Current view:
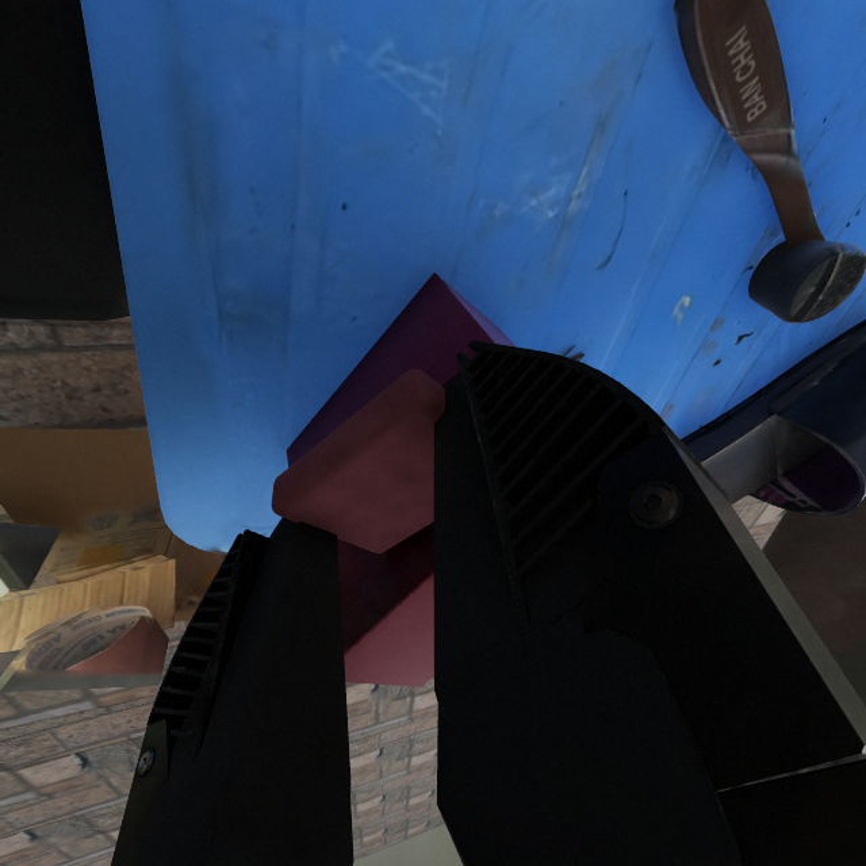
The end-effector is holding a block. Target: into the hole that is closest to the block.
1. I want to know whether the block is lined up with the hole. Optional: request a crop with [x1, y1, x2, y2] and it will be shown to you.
[310, 390, 660, 740]
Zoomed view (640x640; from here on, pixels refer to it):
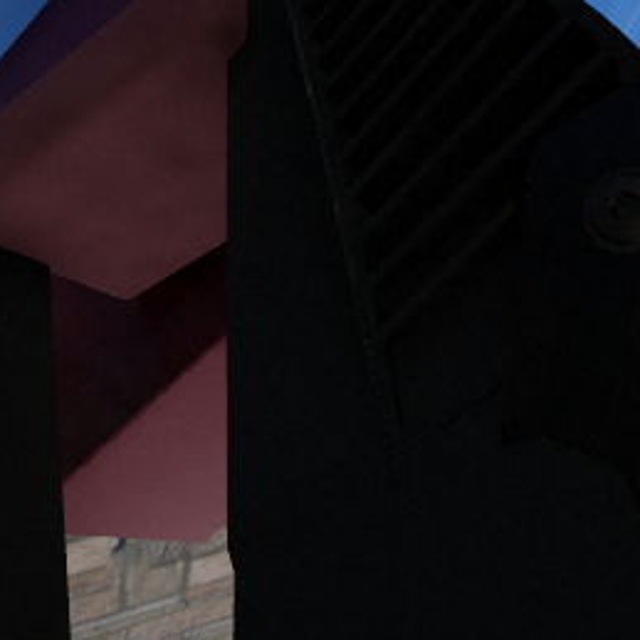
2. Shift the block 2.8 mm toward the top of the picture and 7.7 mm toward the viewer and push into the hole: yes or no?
No. That move goes the wrong way. Tilt the block's rear end 4° toward the bottom of the picture, pivoting on its leading end. Turn it 12° anticlockwise, as seen from its rear end. Move the block 2.8 mm toward the top of the picture and 7.7 mm away from the viewer. Then guide it straight in.
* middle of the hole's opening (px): [246, 185]
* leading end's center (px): [242, 203]
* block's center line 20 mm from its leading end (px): [148, 152]
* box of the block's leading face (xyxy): [124, 88, 390, 306]
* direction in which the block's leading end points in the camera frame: [0.66, 0.44, 0.61]
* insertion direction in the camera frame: [0.68, 0.38, 0.62]
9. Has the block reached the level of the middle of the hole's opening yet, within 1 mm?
no
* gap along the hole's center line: 6.3 mm
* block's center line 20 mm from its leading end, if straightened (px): [145, 161]
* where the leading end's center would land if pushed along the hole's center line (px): [269, 215]
